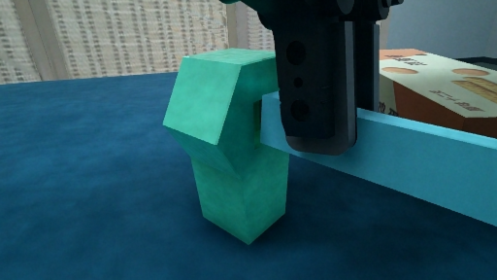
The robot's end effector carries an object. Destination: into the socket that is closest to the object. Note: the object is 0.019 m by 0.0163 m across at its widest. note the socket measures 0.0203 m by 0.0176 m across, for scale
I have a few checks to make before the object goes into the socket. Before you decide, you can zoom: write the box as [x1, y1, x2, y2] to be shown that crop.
[180, 0, 450, 270]
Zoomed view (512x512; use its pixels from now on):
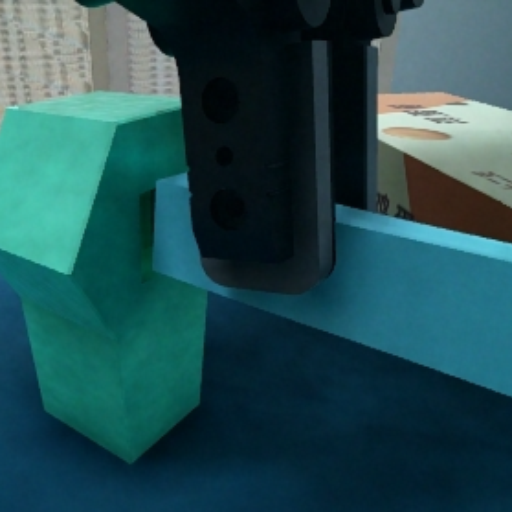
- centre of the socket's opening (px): [166, 228]
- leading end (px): [178, 218]
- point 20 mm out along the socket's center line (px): [245, 249]
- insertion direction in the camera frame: [-0.75, -0.25, 0.61]
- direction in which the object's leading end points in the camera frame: [-0.74, -0.28, 0.61]
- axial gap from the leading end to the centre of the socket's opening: 4.2 mm
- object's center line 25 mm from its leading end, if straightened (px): [287, 245]
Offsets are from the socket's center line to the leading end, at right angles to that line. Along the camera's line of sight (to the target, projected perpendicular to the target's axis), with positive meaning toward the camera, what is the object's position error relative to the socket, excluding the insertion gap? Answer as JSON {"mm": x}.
{"mm": 2.5}
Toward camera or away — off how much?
2.5 mm toward the camera.
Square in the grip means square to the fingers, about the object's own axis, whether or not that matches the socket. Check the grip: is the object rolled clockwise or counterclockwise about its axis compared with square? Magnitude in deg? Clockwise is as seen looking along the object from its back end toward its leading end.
2° counterclockwise
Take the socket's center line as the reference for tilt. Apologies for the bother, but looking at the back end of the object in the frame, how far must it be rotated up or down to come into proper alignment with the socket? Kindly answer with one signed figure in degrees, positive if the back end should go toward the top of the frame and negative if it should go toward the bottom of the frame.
+2°
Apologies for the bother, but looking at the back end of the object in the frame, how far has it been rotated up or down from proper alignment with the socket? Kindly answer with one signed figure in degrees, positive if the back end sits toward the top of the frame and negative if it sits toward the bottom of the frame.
-2°
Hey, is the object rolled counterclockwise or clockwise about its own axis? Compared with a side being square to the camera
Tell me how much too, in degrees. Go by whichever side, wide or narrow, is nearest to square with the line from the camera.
22° counterclockwise
